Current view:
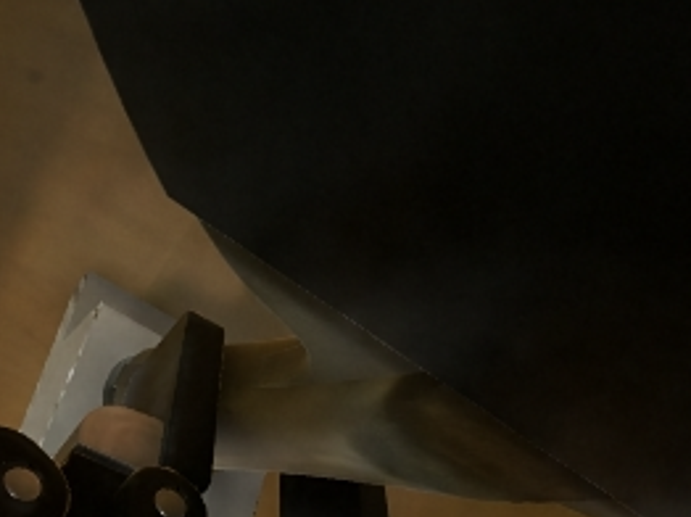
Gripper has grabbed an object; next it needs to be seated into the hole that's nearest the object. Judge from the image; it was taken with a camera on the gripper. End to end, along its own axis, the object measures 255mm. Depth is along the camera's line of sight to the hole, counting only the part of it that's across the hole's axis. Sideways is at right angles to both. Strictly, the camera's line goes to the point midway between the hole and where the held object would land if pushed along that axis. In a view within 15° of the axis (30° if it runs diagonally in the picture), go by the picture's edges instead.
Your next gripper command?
Swing the object's tail end 12 degrees up in the image and 14 degrees away from the camera, pivoting on its leading end. Then push it straight in.
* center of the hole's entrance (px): (172, 414)
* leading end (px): (182, 408)
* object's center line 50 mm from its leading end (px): (301, 409)
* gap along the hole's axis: 4.5 mm
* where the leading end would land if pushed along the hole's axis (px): (173, 414)
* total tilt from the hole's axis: 18 degrees
